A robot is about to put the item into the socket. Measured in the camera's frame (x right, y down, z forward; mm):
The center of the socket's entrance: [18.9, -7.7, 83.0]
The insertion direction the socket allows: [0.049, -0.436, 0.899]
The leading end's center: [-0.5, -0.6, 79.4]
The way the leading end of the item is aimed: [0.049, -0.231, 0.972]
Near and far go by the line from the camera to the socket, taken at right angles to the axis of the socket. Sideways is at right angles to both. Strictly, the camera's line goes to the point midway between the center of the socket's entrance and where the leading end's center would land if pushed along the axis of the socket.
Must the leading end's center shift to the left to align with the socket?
No
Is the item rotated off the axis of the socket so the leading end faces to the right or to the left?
Left
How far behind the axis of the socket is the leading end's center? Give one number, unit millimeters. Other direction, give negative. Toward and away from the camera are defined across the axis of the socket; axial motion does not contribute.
1.4
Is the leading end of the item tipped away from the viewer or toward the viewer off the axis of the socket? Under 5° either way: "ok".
Away
